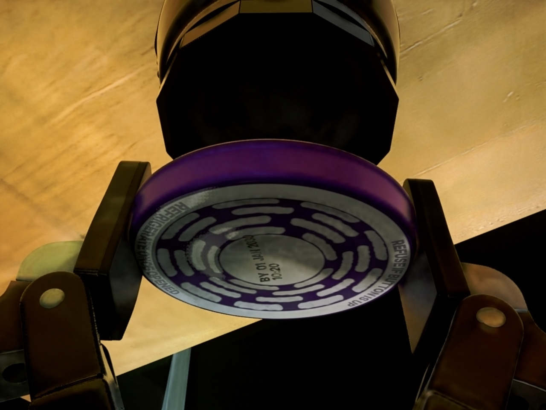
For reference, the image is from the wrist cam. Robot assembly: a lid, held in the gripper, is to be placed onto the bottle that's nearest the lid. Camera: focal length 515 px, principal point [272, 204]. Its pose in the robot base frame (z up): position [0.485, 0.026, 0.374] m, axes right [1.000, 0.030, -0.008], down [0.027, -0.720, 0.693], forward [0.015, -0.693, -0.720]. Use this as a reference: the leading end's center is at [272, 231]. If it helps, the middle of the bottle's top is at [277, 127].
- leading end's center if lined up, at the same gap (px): [277, 182]
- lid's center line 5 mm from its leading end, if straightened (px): [272, 247]

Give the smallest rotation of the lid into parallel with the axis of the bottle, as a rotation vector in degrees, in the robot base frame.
[-11, 1, 0]

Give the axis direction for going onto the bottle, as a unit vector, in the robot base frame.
[0.00, 0.00, -1.00]
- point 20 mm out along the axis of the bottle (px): [277, 180]

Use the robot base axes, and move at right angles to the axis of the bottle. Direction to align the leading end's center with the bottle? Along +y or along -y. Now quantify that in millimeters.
16 mm +y

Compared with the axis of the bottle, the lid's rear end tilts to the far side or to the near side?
far side
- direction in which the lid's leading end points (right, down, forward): [0.02, -0.82, 0.57]

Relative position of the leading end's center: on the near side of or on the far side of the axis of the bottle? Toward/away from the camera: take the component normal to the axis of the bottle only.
far side

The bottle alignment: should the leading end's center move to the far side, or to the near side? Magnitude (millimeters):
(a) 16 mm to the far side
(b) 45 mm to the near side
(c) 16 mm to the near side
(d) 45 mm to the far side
c
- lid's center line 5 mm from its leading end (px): [272, 249]

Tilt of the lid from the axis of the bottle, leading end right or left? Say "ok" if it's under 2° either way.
ok

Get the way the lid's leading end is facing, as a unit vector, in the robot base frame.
[0.01, 0.20, -0.98]
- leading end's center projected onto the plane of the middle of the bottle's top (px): [273, 175]
